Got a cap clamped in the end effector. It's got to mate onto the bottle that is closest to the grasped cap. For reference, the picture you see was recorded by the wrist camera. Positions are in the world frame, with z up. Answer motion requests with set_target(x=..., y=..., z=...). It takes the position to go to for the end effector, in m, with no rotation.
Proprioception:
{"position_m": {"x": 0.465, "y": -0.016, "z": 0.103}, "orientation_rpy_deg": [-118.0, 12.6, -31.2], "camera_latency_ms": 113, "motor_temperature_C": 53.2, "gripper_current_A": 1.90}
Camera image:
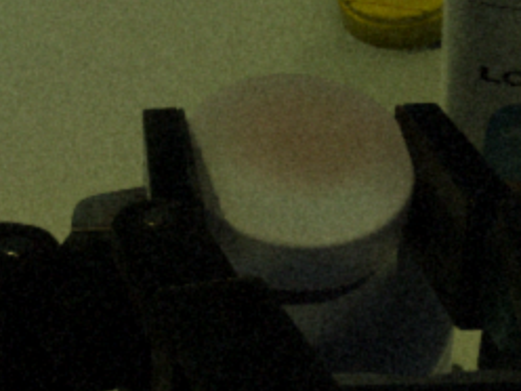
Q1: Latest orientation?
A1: [-118.0, 12.6, -31.2]
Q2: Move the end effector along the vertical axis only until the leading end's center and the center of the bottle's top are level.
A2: set_target(x=0.465, y=-0.016, z=0.096)
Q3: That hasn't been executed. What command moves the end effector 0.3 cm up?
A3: set_target(x=0.465, y=-0.016, z=0.106)
